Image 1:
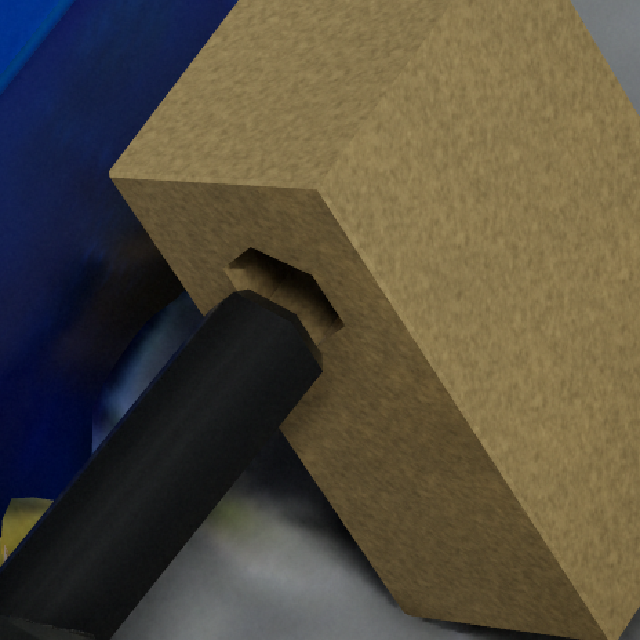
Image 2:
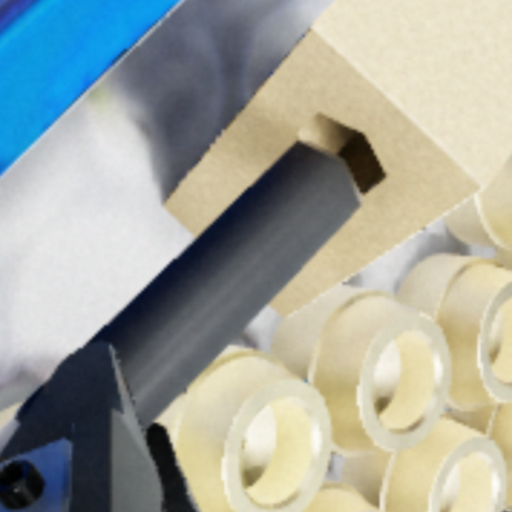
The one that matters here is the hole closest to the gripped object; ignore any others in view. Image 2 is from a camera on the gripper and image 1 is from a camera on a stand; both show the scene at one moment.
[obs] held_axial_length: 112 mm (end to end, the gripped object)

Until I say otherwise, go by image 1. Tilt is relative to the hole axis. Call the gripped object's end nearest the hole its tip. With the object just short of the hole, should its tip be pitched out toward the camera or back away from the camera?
Back away from the camera
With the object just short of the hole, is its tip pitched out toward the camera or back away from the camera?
Out toward the camera
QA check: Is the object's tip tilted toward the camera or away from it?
The tip is tilted 2° toward the camera.
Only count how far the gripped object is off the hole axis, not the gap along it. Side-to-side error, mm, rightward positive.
1.5 mm
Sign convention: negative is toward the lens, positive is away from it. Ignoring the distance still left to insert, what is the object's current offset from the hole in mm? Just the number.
0.7
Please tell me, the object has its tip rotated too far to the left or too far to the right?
Too far to the right.
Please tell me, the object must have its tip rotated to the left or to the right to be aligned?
To the left.
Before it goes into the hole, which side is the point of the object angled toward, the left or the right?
It's angled toward the right.
